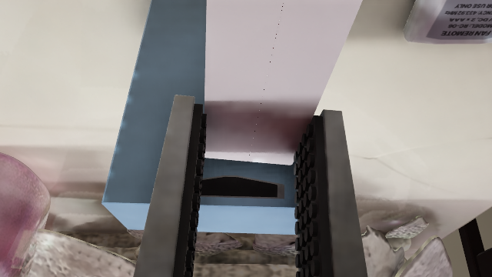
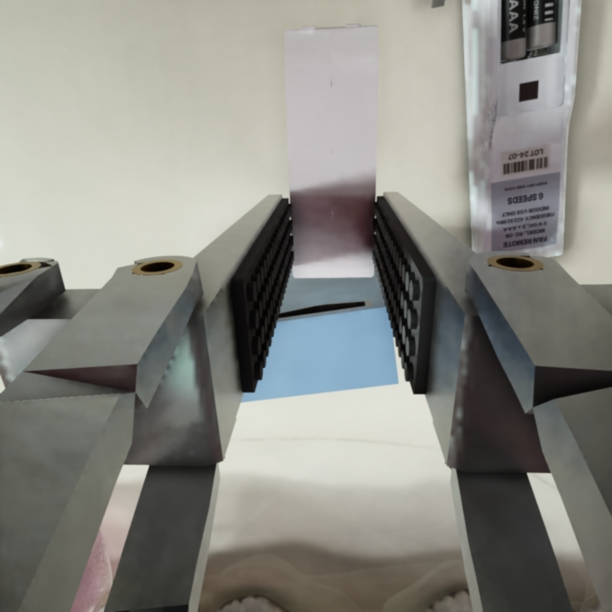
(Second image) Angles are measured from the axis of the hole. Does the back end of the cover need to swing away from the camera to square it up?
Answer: No
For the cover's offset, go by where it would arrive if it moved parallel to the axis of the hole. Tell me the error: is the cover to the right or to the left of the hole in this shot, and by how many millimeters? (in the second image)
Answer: To the right, 6 millimeters
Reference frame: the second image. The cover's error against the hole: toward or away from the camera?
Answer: Away
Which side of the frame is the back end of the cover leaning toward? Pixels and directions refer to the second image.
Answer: Right
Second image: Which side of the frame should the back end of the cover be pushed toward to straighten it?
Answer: Left
